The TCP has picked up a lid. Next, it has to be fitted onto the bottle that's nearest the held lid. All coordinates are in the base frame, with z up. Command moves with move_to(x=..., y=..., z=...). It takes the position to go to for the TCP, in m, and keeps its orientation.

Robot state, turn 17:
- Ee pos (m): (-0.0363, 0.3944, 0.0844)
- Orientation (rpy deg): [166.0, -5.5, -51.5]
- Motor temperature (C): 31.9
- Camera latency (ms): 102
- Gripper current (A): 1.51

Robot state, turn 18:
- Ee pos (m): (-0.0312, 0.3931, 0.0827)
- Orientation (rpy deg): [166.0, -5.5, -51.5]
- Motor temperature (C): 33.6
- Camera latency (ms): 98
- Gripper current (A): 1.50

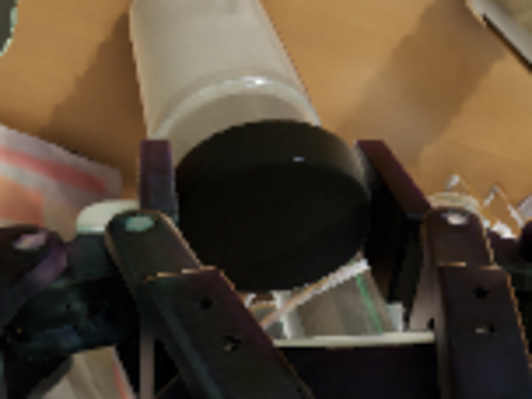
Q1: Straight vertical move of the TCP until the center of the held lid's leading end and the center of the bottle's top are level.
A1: move_to(x=-0.0312, y=0.3931, z=0.0670)
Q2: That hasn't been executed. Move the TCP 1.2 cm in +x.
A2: move_to(x=-0.0192, y=0.3931, z=0.0827)
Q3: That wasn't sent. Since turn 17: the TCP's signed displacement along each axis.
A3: (0.0051, -0.0013, -0.0017)
